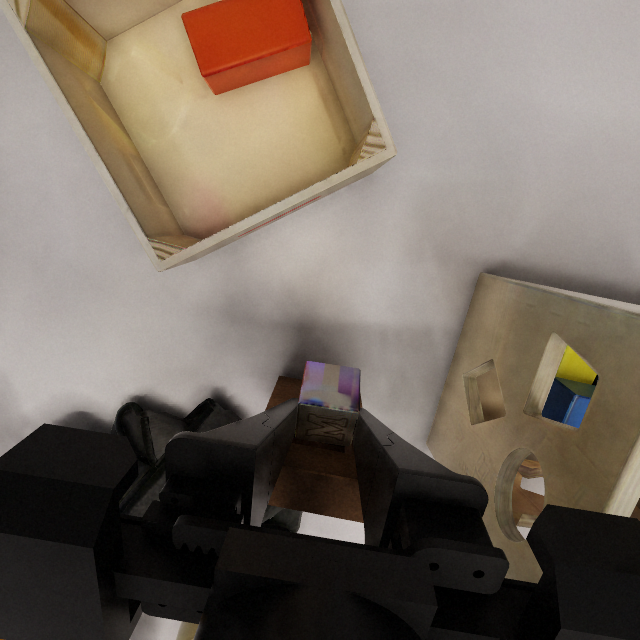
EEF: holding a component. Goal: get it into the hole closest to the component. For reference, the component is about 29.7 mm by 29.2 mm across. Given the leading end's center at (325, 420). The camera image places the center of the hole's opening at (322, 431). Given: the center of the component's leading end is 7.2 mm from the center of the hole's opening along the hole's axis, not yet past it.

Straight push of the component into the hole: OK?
No. Tilt the component's back end 24.8° away from the camera, pivoting on its leading end. Then push it straight in.
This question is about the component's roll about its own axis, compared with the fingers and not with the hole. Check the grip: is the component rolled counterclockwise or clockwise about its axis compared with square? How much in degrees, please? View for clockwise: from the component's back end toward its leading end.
Counterclockwise, 0.8°
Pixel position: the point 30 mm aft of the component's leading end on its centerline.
(331, 384)
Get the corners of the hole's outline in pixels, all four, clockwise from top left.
(296, 411), (350, 421), (352, 454), (289, 442)
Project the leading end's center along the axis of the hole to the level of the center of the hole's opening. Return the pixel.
(322, 431)
